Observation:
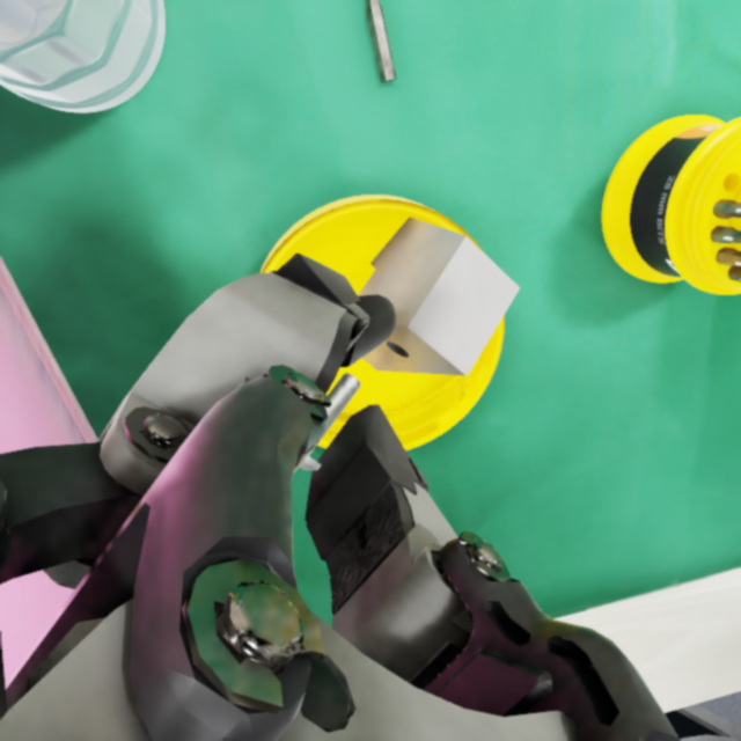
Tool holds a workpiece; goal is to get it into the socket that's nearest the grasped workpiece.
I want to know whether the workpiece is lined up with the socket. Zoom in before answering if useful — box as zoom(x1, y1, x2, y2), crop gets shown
zoom(320, 300, 470, 450)
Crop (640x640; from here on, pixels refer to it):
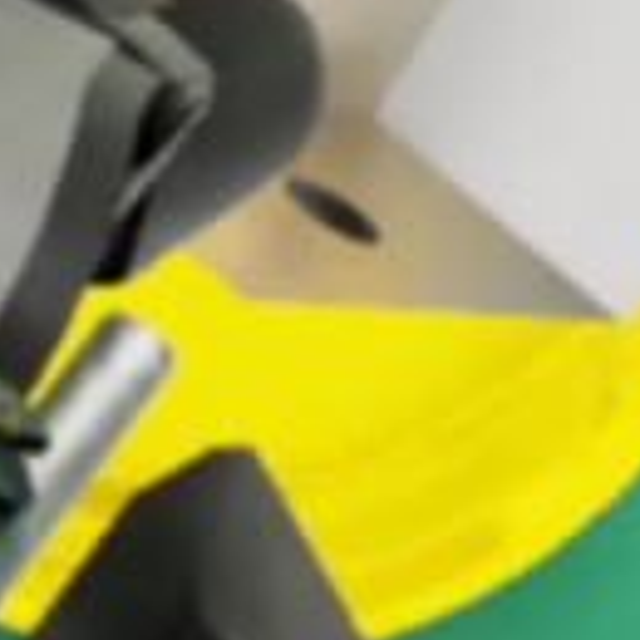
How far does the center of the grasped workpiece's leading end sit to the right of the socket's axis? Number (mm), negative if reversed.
-5.0
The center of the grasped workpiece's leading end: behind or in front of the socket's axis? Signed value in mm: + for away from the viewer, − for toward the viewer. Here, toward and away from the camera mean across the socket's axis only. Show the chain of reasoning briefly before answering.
Leading end at (145, 332), socket at (331, 211)
Gap along the axis ≈ 11.7 mm
Pushed straight in, it lands at (261, 154)
Its miss has a component of 9.3 px toward the viewer
Scale that way ≈ 4.99 px/mm
Offset = 9.3 / 4.99 = 1.9 mm
Answer: -1.9
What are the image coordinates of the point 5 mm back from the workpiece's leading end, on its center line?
(89, 406)
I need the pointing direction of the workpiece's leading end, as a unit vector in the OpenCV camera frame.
[0.58, -0.79, 0.19]
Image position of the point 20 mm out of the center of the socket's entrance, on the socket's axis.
(136, 515)
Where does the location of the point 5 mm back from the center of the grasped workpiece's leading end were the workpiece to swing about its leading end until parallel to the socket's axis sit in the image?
(94, 410)
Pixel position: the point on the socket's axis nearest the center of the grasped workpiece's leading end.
(218, 387)
